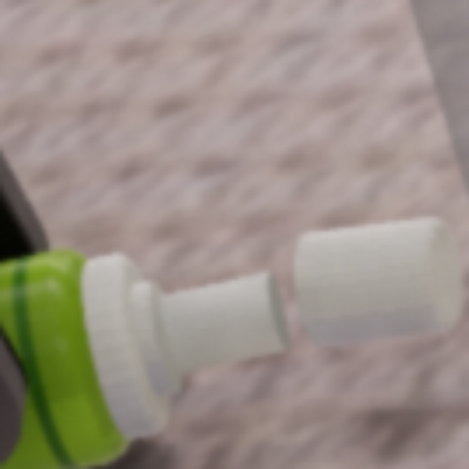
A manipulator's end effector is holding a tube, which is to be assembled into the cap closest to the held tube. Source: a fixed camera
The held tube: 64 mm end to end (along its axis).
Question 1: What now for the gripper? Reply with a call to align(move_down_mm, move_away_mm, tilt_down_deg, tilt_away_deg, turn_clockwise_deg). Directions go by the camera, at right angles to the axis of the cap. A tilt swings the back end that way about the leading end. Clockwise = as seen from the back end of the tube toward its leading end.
align(-1.3, 2.2, -6, 9, 0)
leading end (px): [278, 310]
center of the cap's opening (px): [314, 290]
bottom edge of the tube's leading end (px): [287, 350]
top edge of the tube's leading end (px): [269, 271]
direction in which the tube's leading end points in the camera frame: [0.96, -0.22, -0.15]
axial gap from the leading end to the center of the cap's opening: 2.4 mm
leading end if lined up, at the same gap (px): [285, 293]
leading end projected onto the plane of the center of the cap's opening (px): [307, 307]
